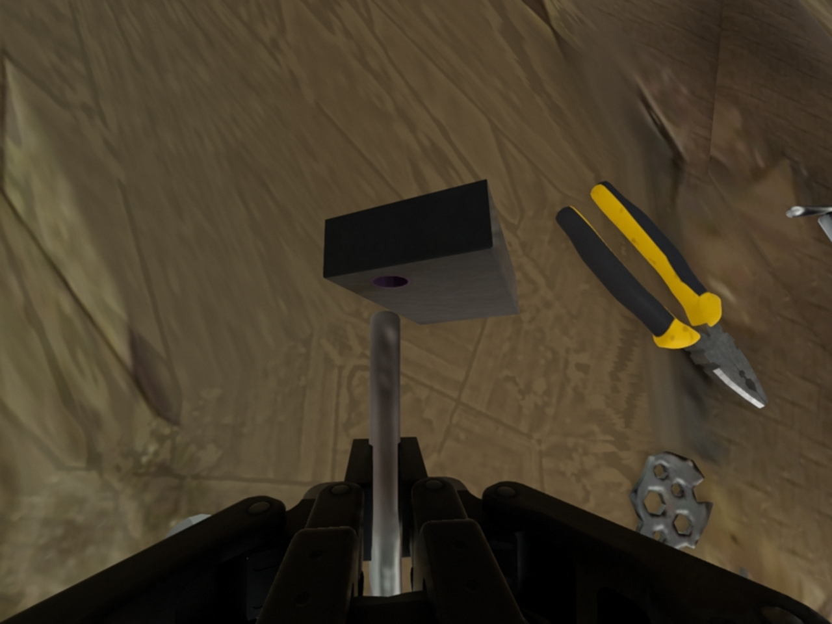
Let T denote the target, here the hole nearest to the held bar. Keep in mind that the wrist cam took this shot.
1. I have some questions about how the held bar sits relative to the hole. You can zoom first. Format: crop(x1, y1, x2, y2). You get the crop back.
crop(310, 240, 510, 440)
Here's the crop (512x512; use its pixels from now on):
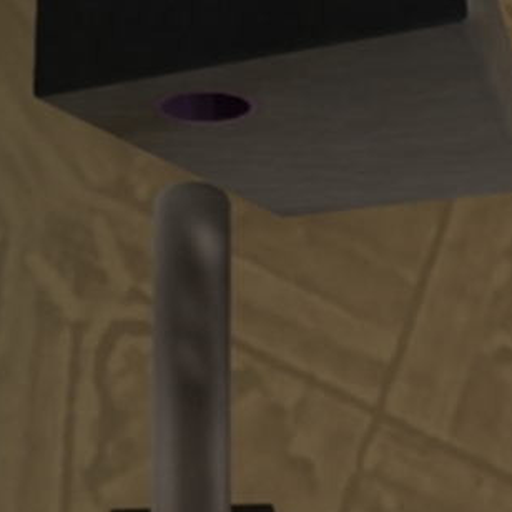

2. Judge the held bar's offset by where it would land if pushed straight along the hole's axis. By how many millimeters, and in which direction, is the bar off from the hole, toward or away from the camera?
2.6 mm away from the camera

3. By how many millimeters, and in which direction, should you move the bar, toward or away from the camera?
2.6 mm toward the camera

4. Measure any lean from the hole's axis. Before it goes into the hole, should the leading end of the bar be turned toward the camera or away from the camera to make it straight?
away

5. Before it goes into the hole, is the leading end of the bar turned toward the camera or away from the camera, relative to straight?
toward

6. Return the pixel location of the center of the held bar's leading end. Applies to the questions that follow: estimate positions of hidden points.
(191, 180)

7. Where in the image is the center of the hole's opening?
(206, 107)

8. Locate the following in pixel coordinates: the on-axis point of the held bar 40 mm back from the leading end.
(193, 442)

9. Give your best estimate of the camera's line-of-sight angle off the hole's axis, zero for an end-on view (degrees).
71 degrees

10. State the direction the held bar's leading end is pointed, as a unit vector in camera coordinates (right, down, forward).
[-0.02, -0.99, 0.12]

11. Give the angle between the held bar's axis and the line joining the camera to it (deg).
83 degrees

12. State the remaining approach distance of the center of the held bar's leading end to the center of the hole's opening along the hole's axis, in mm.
11.1 mm

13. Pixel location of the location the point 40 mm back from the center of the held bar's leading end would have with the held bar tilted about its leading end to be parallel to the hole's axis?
(194, 446)

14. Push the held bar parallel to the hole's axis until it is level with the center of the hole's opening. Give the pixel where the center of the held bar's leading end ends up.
(190, 113)

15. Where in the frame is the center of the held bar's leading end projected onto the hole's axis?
(207, 176)
